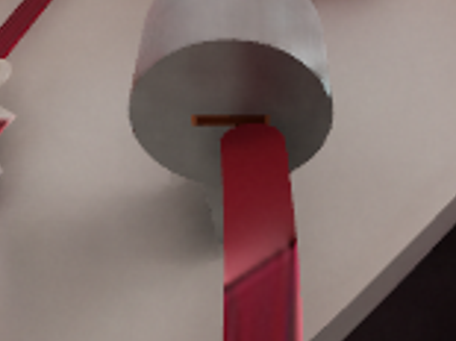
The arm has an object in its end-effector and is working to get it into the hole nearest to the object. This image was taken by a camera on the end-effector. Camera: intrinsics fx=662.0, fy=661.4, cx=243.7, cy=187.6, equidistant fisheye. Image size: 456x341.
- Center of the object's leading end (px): (253, 125)
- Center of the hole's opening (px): (230, 120)
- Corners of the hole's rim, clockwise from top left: (194, 116), (265, 115), (265, 124), (195, 125)
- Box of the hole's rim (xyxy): [194, 115, 265, 125]
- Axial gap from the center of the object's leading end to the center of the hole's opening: 2.2 mm
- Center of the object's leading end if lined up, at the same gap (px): (230, 126)
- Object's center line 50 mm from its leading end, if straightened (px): (254, 307)
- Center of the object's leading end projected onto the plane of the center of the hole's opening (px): (253, 119)
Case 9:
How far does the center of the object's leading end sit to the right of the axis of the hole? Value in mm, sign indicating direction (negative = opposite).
5.6
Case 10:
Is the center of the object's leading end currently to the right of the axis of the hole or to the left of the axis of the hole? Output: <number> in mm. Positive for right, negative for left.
5.6
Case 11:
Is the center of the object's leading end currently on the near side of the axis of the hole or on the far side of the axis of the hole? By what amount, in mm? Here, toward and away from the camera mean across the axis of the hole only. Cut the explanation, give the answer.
Near side, 0.5 mm
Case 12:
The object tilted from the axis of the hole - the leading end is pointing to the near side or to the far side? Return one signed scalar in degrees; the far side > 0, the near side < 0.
-1
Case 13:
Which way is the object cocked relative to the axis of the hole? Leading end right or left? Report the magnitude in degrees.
0°
